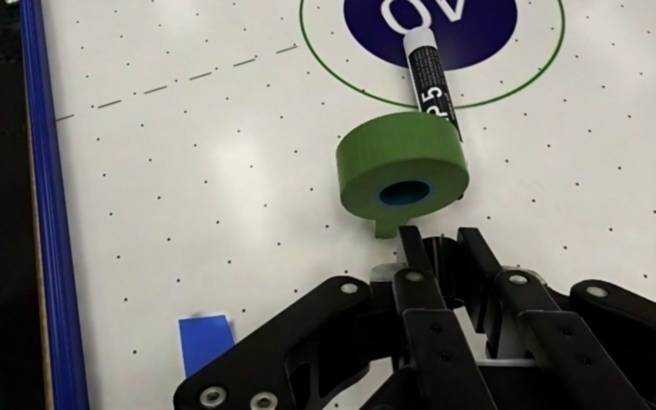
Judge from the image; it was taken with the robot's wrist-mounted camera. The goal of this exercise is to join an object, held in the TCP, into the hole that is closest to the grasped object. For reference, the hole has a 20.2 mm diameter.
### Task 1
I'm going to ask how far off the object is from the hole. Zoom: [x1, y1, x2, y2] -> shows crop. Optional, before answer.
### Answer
[340, 150, 510, 320]
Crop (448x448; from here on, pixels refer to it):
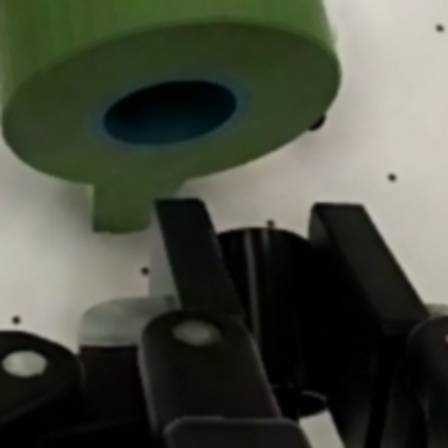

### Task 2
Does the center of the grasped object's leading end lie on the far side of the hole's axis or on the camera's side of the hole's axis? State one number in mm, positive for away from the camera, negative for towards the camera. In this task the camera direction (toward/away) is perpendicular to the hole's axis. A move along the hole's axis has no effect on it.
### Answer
+2.6

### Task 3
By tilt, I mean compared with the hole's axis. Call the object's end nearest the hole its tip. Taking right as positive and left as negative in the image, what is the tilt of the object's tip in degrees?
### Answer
7°

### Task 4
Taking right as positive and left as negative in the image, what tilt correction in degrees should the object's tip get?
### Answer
-7°

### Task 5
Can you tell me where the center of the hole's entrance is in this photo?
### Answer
(169, 114)

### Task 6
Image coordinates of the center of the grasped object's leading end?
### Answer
(252, 247)

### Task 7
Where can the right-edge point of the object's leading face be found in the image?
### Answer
(310, 244)

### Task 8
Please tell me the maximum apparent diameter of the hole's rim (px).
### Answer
135 px

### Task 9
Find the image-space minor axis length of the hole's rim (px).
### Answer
61 px

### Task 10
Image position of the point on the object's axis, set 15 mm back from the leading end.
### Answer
(259, 349)

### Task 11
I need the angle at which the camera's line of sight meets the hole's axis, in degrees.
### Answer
63°

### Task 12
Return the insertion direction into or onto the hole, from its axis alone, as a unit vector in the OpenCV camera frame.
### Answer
[-0.08, -0.89, 0.46]

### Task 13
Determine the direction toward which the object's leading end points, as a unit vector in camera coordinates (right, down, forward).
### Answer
[0.04, -0.89, 0.45]

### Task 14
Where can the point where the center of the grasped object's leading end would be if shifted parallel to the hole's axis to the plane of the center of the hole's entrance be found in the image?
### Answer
(224, 111)

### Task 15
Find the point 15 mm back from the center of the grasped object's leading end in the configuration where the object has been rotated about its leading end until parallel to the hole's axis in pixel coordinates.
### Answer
(273, 348)
